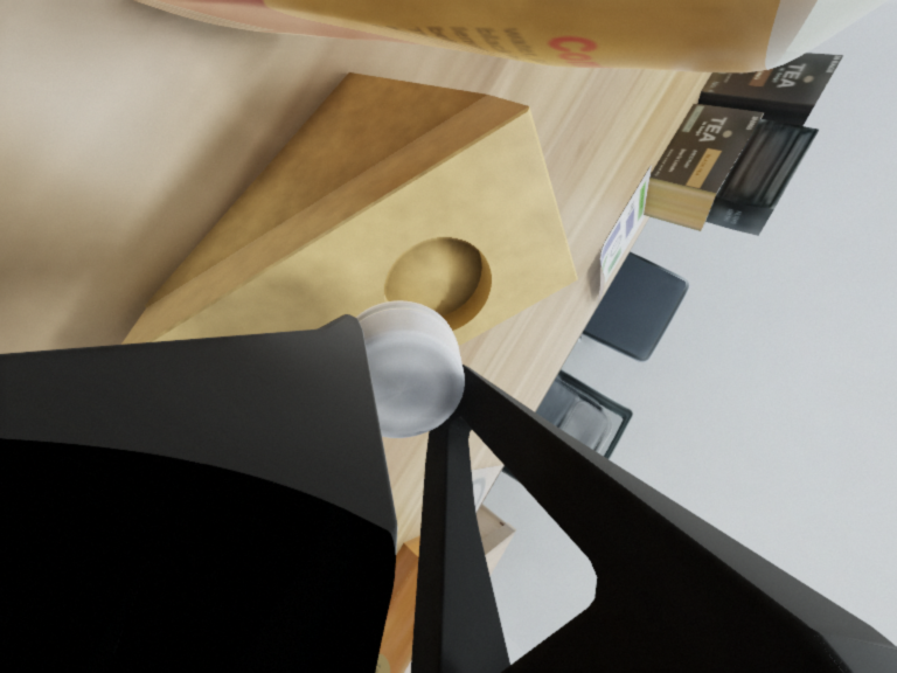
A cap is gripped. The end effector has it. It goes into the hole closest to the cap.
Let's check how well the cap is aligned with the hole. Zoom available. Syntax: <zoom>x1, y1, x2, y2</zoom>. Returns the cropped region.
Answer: <zoom>210, 120, 630, 540</zoom>
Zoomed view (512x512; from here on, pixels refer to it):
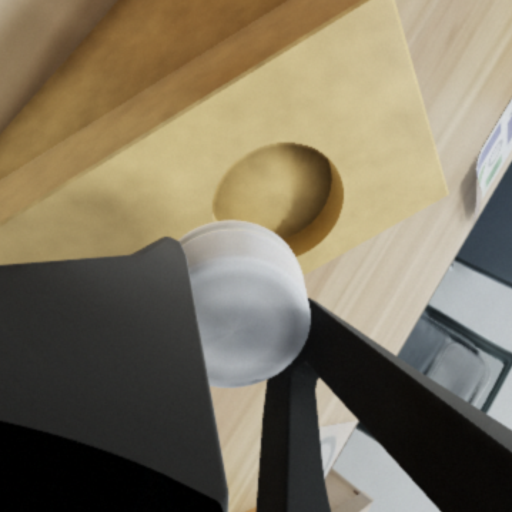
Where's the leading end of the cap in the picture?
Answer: [231, 286]
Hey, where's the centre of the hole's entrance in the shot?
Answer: [280, 207]
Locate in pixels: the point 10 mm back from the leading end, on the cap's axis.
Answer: [233, 312]
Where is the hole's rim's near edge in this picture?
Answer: [262, 146]
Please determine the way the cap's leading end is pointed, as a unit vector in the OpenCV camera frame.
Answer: [-0.15, -0.45, 0.88]
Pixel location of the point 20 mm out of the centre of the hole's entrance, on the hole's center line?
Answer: [301, 252]
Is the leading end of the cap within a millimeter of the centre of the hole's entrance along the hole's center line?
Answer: No
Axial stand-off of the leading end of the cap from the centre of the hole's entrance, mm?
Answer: 23 mm
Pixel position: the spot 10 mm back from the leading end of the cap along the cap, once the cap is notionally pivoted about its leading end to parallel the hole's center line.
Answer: [238, 318]
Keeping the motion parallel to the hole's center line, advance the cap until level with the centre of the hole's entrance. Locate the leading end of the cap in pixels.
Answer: [217, 227]
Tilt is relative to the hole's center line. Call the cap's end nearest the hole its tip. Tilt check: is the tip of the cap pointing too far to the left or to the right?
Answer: right
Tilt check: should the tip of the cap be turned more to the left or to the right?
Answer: left
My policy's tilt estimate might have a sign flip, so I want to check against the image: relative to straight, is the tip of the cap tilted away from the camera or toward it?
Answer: The tip is tilted away from the camera.
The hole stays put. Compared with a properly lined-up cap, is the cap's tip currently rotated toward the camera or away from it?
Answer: The tip is rotated 11° away from the camera.
